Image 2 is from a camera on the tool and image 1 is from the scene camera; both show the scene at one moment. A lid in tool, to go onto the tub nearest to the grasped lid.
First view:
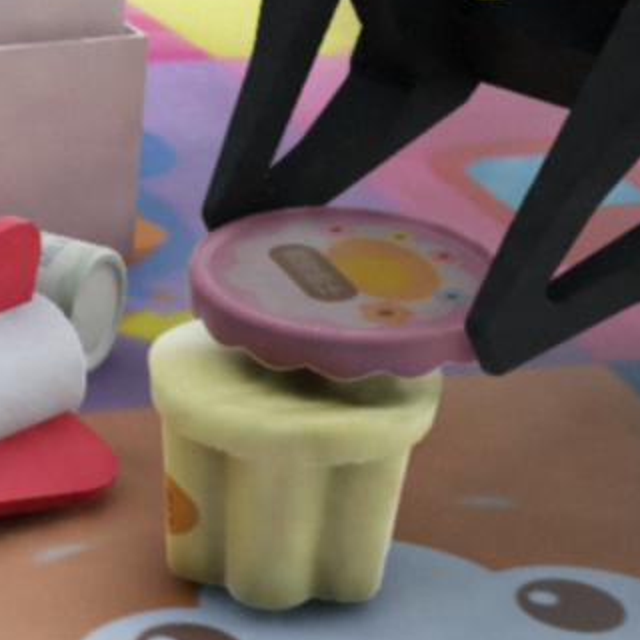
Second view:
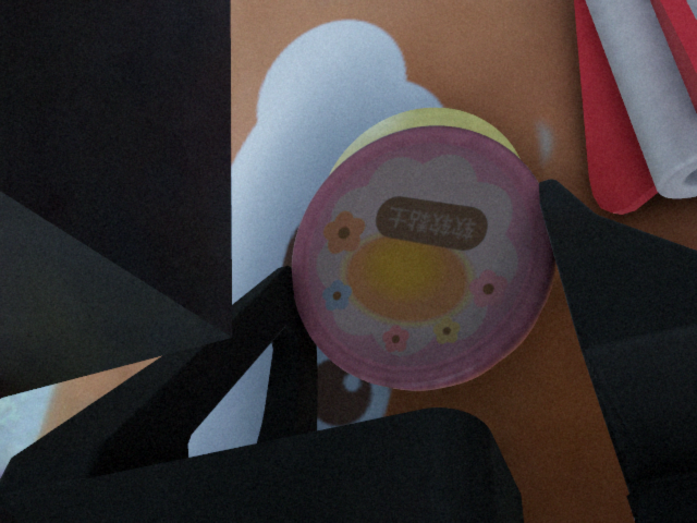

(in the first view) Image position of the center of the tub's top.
(295, 366)
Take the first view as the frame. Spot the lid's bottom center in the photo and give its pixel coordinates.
(348, 312)
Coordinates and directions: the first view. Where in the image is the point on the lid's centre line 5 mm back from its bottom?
(350, 286)
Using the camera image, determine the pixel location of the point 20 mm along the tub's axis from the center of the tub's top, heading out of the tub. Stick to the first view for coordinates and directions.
(305, 260)
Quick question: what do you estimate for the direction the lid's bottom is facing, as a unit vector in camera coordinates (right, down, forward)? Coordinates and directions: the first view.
[-0.03, 0.92, 0.40]
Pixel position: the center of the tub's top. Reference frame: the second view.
(417, 209)
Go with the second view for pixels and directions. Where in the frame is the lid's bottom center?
(424, 261)
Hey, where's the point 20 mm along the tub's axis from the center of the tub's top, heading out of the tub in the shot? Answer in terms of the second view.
(388, 180)
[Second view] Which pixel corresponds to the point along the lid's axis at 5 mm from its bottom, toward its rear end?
(416, 254)
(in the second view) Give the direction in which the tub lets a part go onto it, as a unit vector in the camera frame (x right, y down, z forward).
[0.39, 0.25, 0.89]
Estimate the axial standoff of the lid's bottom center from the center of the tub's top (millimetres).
6.4 mm
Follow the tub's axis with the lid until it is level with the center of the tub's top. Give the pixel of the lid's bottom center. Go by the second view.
(432, 268)
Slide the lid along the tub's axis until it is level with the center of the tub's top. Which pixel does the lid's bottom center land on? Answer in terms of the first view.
(345, 345)
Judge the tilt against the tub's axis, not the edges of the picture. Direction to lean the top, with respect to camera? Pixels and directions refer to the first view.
Away from the camera.
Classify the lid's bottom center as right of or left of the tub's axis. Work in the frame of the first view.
Right
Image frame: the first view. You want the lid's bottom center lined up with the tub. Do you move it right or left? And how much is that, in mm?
Left, 8.4 mm
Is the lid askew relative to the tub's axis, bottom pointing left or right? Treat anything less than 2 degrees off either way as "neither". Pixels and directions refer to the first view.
neither
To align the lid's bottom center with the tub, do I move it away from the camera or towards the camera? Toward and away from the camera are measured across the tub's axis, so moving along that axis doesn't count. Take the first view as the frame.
Towards
